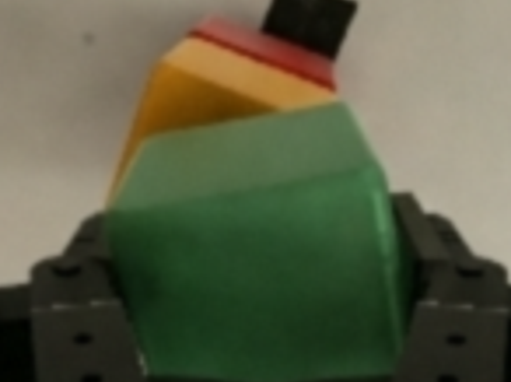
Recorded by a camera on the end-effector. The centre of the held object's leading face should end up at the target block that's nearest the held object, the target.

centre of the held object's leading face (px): x=264, y=214
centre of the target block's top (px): x=213, y=187
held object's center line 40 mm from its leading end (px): x=266, y=299
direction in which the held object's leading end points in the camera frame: [-0.03, -0.15, 0.99]
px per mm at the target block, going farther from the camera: 3.8
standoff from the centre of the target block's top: 7 mm
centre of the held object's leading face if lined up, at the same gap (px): x=209, y=198
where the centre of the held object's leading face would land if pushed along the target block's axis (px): x=266, y=202

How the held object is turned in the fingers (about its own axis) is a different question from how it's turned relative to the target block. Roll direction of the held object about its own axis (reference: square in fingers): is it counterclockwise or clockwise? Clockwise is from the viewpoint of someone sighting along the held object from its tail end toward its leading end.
counterclockwise

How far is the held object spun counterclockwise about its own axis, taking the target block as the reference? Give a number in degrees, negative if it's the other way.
32

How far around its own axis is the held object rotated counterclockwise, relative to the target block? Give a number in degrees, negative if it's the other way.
32

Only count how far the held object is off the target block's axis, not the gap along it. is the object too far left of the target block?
no

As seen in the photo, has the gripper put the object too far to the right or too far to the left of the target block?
It has put it too far to the right.
